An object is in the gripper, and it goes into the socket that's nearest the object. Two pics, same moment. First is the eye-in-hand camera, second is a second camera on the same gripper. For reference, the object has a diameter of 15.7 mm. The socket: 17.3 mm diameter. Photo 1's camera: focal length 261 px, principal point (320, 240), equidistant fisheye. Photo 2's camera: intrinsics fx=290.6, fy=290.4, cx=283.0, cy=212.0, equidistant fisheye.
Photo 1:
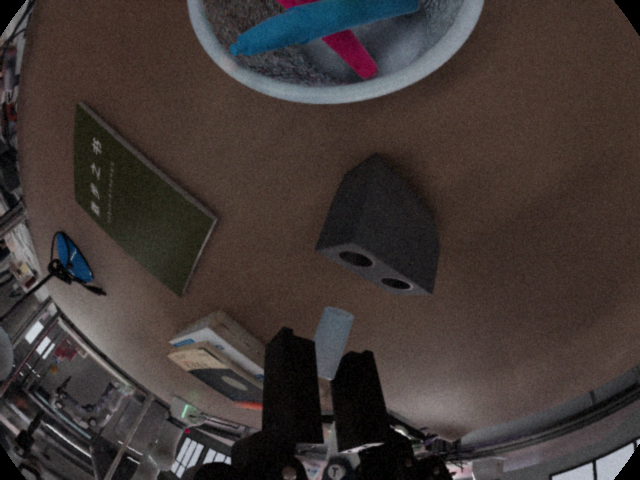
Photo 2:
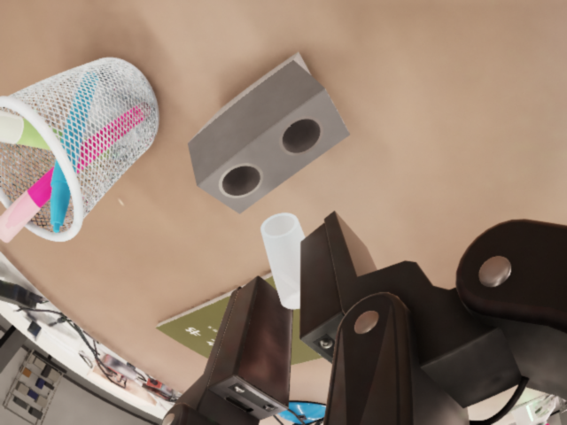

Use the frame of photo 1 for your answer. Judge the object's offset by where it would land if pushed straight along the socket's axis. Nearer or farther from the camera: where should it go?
nearer
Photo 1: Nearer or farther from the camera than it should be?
farther
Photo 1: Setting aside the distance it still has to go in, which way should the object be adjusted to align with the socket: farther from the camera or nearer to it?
Nearer
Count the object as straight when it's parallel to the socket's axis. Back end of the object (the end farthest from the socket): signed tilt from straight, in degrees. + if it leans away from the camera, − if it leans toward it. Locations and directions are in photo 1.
-6°
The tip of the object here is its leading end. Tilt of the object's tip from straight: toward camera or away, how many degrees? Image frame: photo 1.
Away, 6°
